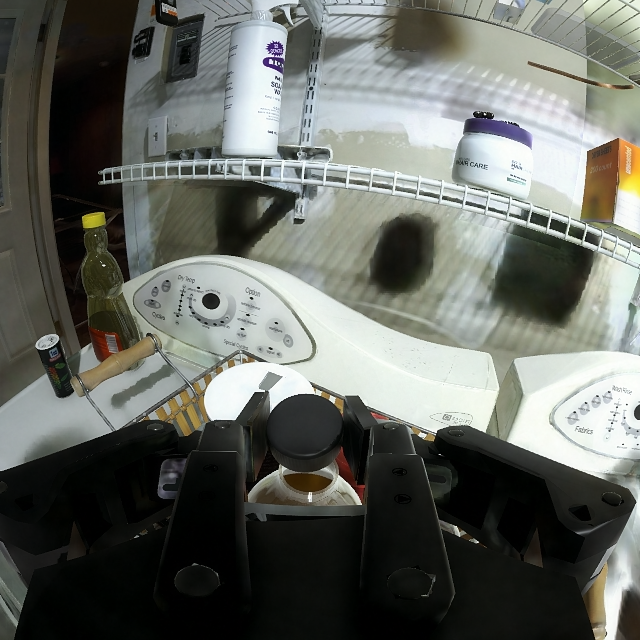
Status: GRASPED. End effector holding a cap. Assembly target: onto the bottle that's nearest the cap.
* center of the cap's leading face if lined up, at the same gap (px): (311, 448)
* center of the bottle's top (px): (308, 469)
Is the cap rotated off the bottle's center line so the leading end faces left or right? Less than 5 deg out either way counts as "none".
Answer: none
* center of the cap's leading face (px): (305, 439)
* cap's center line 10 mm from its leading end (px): (305, 427)
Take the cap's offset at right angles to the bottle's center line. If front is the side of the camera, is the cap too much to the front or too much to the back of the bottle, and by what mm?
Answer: Too much to the back, 4.0 mm.
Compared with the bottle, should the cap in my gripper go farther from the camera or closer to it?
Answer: It should go closer to the camera.
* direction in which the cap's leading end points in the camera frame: [-0.03, 0.77, 0.64]
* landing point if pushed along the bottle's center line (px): (303, 461)
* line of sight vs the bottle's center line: 35 deg
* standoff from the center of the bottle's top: 0.0154 m
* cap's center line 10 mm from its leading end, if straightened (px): (307, 423)
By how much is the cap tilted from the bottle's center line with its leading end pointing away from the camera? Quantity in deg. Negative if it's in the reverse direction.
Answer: 12
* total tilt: 12 deg
